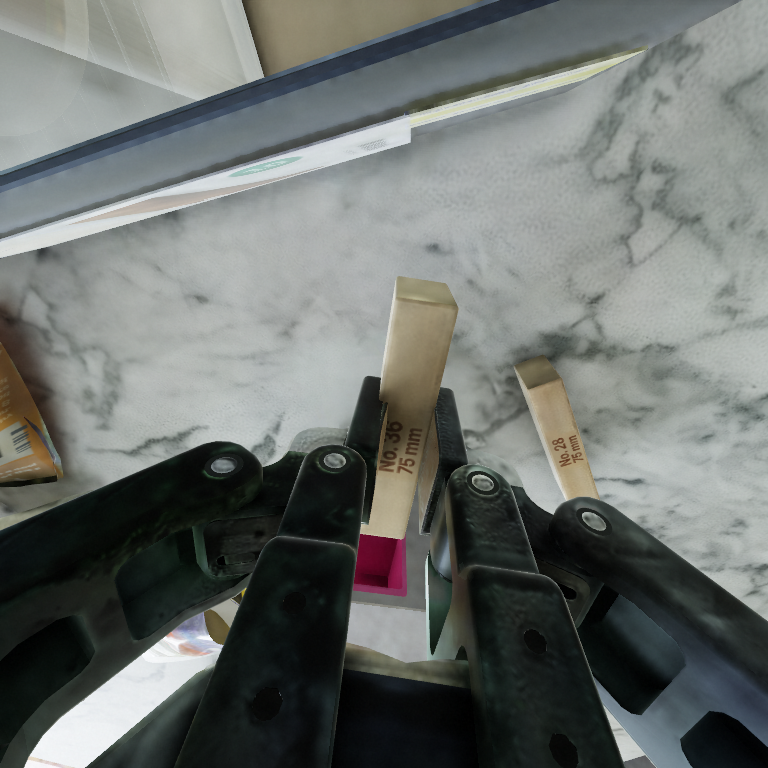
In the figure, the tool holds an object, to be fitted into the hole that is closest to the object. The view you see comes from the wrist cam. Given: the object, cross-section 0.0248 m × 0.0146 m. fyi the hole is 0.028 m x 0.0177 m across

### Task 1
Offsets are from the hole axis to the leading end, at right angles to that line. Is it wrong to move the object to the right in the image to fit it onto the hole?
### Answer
No

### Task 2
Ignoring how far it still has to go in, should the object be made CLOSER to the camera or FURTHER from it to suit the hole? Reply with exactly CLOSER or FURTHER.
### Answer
FURTHER
